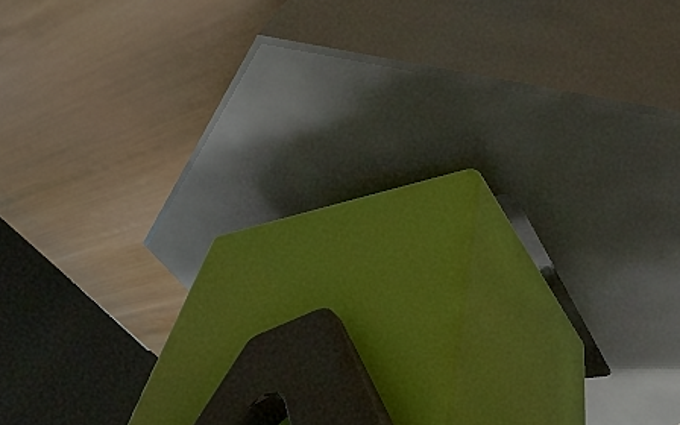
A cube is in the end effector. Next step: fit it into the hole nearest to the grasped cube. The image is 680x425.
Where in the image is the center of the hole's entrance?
[447, 311]

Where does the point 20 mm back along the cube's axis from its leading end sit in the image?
[391, 379]

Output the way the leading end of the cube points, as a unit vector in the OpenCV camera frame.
[0.09, -0.69, 0.72]

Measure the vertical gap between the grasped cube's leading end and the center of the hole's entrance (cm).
0.74 cm

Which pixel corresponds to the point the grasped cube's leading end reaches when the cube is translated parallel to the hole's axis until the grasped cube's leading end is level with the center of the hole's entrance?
[418, 264]

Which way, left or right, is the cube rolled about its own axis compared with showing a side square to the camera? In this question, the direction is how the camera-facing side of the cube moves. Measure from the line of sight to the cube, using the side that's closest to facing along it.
left

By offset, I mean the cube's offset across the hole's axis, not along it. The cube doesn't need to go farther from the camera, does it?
Yes, it does.

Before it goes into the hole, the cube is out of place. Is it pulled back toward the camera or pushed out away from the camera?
Pulled back

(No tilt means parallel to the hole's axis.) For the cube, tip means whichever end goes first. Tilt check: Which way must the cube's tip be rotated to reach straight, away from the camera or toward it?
The tip must be rotated 2° away from the camera.

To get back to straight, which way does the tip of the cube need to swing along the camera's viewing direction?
Away from the camera

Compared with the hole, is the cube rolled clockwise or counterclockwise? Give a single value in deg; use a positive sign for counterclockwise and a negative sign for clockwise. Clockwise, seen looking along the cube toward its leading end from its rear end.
-1

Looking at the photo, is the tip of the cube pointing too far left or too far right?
It's pointing too far left.

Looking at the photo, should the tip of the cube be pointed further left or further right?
It should be pointed further right.

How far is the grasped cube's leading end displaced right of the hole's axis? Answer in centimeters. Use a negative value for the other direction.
-0.91

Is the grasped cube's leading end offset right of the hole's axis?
no

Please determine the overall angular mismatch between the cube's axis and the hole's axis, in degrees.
7°
